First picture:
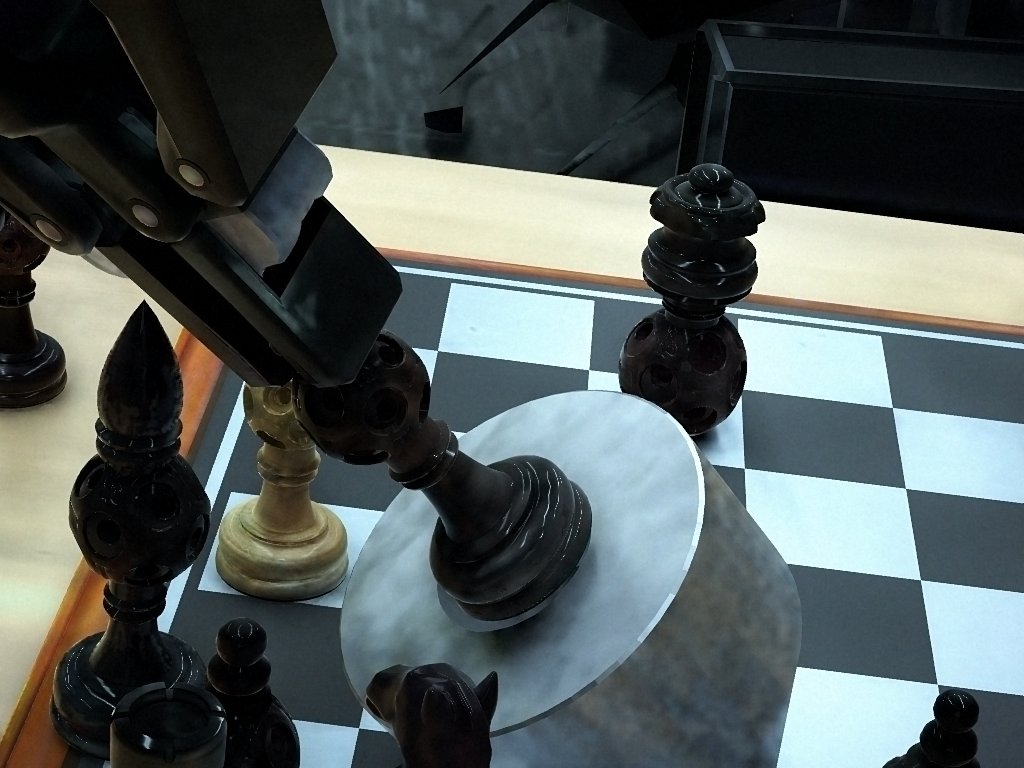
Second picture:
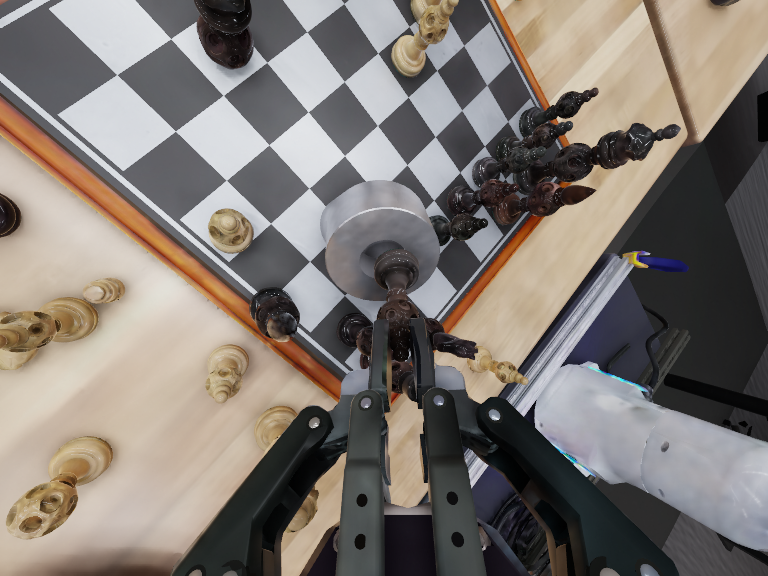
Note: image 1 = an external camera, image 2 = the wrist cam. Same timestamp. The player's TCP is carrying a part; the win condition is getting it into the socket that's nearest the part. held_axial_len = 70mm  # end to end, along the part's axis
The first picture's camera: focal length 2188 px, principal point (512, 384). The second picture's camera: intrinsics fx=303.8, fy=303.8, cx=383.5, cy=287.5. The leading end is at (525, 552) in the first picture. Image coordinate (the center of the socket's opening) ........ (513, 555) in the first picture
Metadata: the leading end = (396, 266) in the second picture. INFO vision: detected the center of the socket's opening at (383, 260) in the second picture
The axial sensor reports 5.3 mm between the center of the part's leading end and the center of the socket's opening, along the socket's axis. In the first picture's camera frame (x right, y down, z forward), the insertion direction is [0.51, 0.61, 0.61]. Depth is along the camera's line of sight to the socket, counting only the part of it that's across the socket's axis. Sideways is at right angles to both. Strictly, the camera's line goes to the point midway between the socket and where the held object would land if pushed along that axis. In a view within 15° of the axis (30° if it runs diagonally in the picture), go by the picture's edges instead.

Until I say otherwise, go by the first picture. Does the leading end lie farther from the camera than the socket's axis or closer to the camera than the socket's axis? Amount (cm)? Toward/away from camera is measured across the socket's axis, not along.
Closer, 0.76 cm
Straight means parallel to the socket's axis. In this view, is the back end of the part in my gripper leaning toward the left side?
Yes
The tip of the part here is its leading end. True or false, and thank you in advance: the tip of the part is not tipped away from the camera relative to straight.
True
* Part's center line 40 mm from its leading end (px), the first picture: (379, 410)
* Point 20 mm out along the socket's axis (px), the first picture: (453, 488)
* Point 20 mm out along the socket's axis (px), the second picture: (387, 280)
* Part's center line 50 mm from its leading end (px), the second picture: (399, 327)
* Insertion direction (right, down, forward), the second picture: [-0.11, -0.67, 0.74]
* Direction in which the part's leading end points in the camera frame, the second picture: [-0.01, -0.68, 0.73]
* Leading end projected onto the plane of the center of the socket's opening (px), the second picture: (395, 261)
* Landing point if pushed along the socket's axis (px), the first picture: (541, 570)
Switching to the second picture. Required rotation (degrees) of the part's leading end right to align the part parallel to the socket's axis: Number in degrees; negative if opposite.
-6
